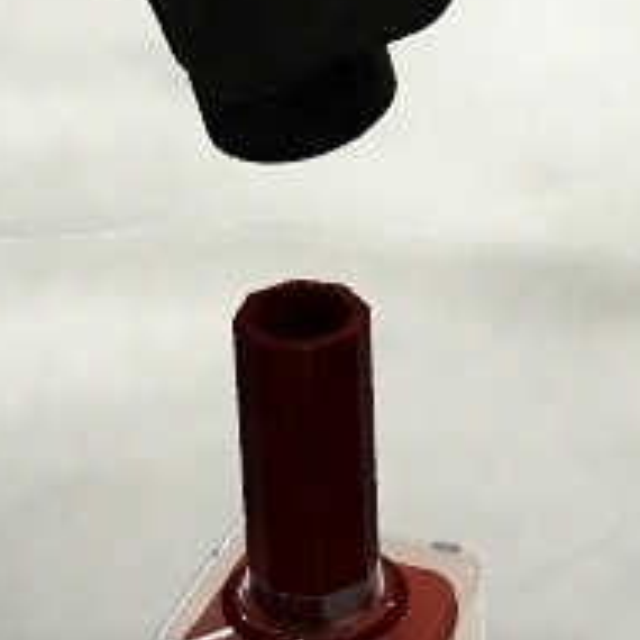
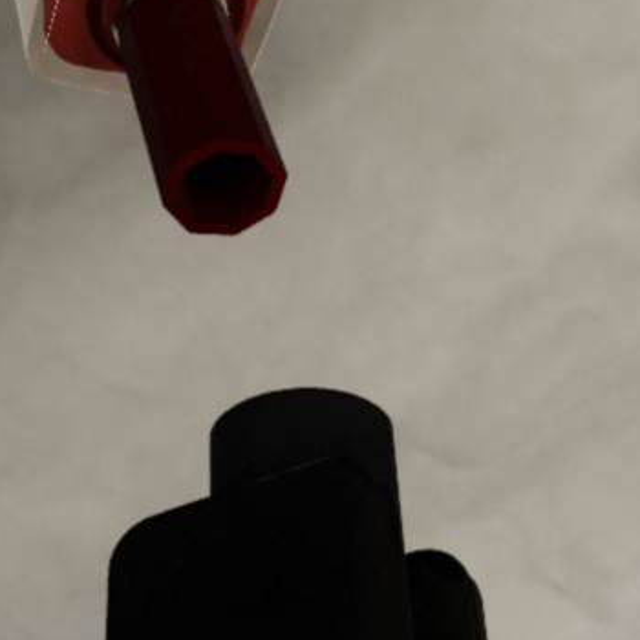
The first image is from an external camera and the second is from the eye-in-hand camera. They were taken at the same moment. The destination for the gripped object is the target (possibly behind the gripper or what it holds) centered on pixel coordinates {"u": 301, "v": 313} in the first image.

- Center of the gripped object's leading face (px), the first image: (302, 105)
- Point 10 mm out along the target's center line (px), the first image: (296, 218)
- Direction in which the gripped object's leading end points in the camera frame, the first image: [0.20, 0.82, 0.53]
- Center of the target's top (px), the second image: (225, 189)
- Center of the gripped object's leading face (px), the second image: (301, 434)
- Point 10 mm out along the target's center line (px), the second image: (247, 257)
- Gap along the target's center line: 25.6 mm
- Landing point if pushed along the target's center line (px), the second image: (241, 247)
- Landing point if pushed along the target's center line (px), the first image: (314, 360)
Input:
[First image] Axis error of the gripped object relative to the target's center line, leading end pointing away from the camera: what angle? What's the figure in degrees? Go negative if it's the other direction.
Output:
7
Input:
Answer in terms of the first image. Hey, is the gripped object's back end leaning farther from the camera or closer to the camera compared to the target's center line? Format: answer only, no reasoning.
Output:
Closer
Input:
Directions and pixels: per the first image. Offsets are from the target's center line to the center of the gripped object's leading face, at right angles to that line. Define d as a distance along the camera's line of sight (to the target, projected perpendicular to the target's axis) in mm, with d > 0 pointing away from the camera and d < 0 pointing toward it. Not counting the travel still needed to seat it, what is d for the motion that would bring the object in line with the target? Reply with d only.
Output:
8.2
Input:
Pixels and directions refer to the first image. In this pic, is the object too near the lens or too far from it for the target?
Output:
Too near
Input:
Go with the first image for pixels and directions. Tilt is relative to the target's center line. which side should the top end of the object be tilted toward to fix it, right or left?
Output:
right
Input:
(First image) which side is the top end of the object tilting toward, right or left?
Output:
left
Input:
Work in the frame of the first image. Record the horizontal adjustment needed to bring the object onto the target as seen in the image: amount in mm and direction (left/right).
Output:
1.0 mm left
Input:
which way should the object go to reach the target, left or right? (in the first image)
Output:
left
